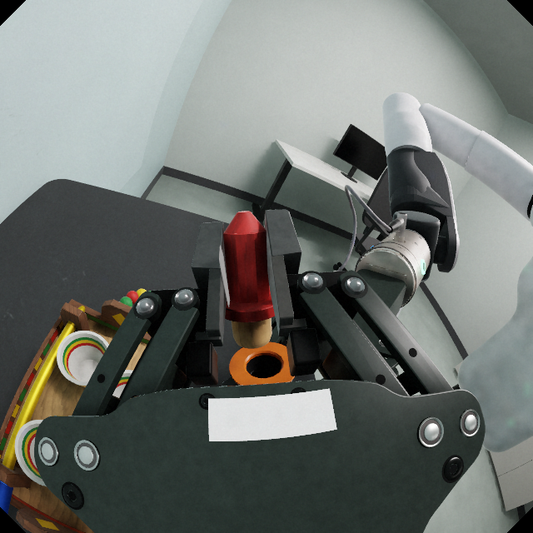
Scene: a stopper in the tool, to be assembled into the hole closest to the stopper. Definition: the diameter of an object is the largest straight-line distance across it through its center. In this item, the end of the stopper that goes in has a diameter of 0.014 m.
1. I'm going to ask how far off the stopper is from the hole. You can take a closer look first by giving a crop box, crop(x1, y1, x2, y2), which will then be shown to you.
crop(110, 190, 350, 430)
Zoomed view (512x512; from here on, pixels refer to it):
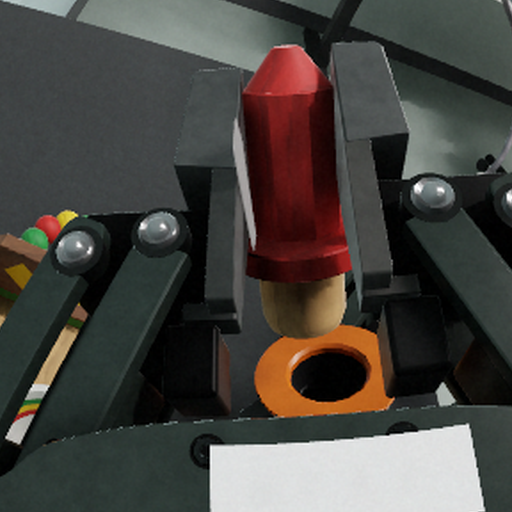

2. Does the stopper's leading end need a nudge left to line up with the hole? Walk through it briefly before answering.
Leading end at [305, 319], hole at [328, 371]
Gap along the axis ≈ 13.3 mm
Pushed straight in, it lands at [311, 372]
Its miss has a component of 16.7 px left
Scale that way ≈ 5.39 px/mm
Offset = 16.7 / 5.39 = 3.1 mm
Answer: No

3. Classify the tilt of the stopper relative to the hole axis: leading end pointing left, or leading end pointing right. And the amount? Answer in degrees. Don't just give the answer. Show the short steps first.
Leading end at [305, 319]
30 mm back along its center line: [292, 149]
If it were straight, that would be at [287, 156]
The difference has a component of 4.6 px right
At about 6.81 px/mm, that's 4.6 / 6.81 = 0.7 mm
Its tail end leans asin(0.7 / 30) = 1° that way, so its leading end points left
Answer: Left, 1°

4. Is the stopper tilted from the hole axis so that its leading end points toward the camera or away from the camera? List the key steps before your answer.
If it were straight, the stopper would be seen about 50° from end-on
It's seen about 56° from end-on
Its tail end leans 56 - 50 = 6° away from the camera, so its leading end points toward the camera
Answer: Toward

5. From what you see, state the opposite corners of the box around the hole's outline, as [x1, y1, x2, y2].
[288, 344, 367, 400]

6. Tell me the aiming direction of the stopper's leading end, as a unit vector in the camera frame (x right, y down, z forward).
[0.04, 0.95, 0.29]

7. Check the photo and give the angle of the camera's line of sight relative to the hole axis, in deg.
45°

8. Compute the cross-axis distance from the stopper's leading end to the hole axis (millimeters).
3.1 mm
